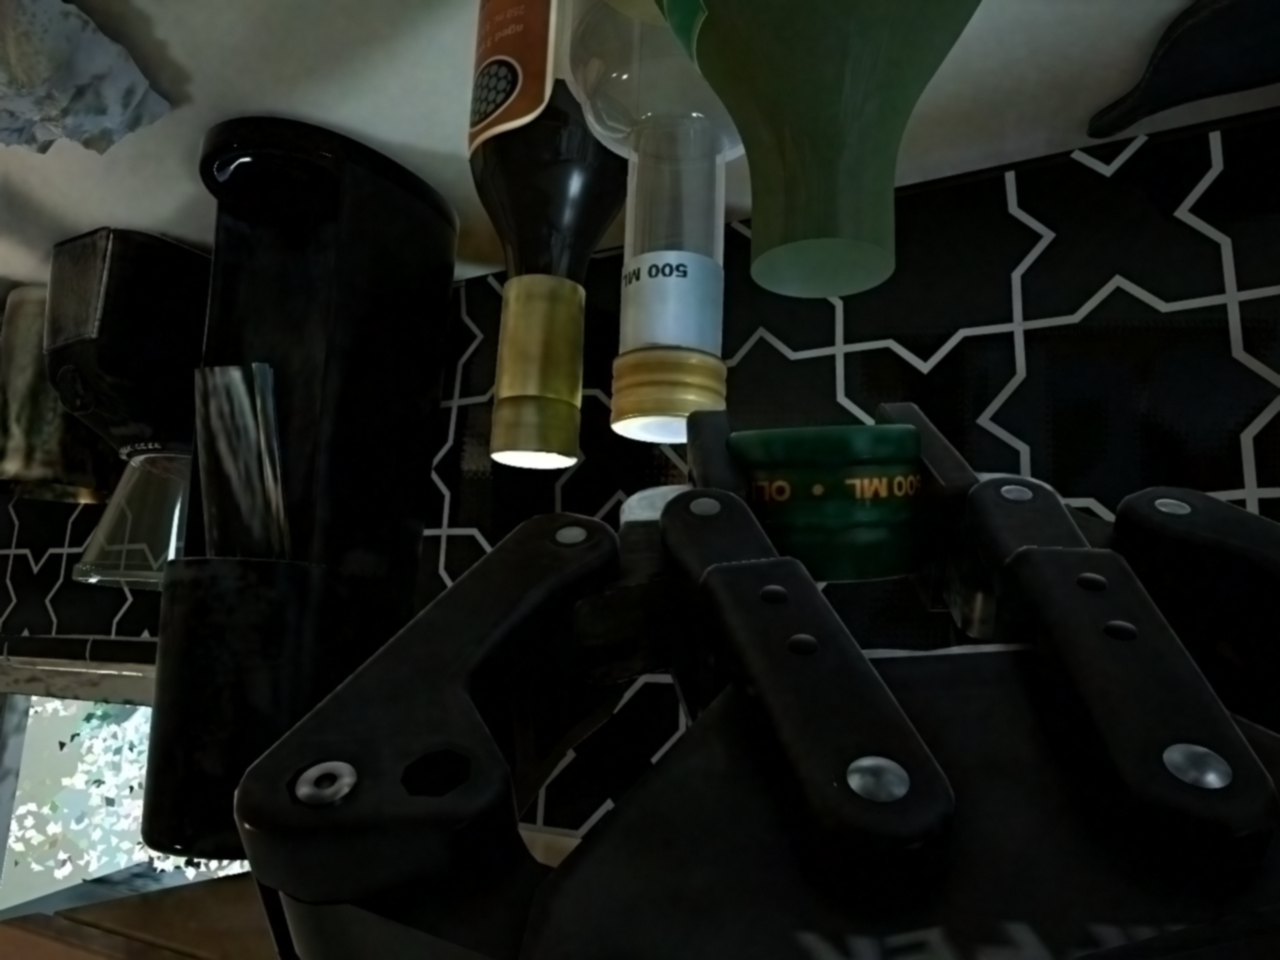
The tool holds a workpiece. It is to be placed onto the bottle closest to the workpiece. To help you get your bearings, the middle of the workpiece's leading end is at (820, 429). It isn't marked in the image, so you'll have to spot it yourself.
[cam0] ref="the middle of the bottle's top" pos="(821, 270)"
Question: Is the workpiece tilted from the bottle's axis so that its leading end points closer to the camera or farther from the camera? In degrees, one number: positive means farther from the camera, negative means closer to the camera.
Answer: -13
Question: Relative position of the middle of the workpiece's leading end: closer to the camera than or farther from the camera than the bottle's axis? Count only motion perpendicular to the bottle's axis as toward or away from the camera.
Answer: closer
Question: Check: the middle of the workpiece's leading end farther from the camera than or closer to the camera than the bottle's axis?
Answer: closer
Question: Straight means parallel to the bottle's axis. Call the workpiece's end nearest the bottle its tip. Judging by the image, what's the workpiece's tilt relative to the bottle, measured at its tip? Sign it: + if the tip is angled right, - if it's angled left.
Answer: -2°
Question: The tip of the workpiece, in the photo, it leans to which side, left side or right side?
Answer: left
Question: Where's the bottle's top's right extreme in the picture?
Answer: (896, 267)
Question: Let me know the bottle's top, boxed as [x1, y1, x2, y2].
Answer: [750, 238, 895, 298]
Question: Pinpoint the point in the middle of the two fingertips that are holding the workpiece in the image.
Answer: (796, 454)
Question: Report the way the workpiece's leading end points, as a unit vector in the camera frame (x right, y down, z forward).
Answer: [-0.04, -1.00, -0.02]
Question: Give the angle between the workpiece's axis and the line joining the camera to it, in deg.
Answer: 89 degrees
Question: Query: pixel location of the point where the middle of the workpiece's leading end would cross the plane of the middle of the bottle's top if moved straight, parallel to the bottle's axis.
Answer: (821, 251)
